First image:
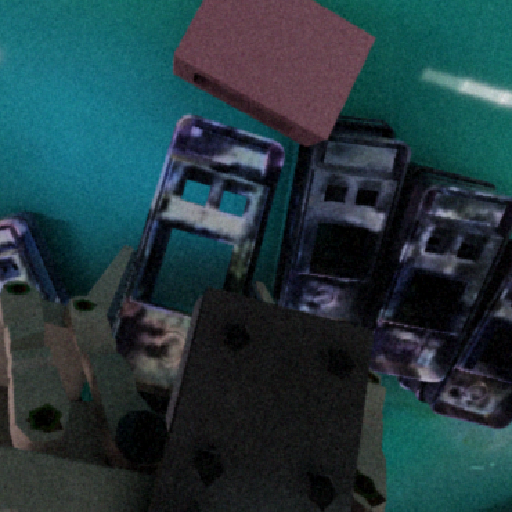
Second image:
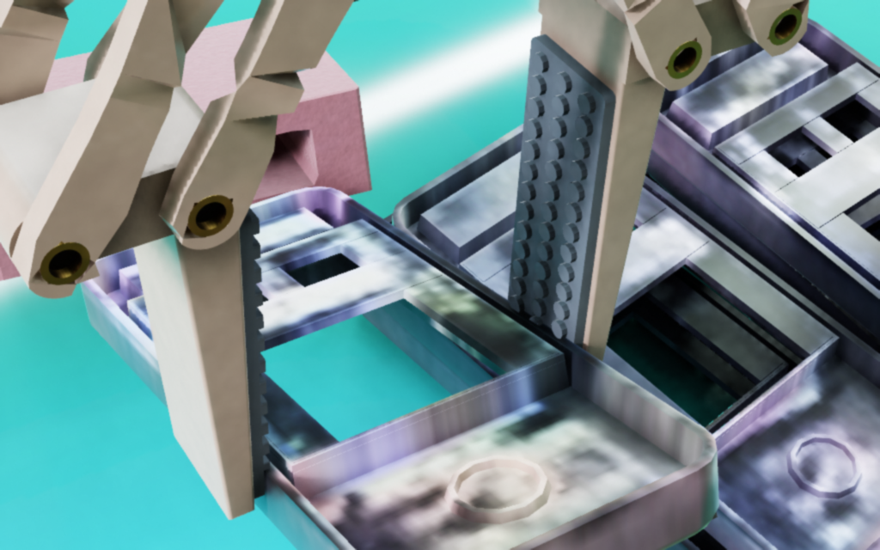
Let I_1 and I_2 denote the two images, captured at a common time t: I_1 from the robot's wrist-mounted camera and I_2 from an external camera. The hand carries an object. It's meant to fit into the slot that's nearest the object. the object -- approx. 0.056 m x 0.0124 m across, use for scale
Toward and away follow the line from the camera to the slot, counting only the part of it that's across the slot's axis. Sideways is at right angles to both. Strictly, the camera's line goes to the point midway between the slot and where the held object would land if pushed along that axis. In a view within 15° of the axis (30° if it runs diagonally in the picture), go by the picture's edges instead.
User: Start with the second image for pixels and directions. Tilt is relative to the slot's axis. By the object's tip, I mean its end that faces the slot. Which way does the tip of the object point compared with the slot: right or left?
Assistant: Left

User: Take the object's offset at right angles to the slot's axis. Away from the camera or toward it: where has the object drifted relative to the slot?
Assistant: Away from it
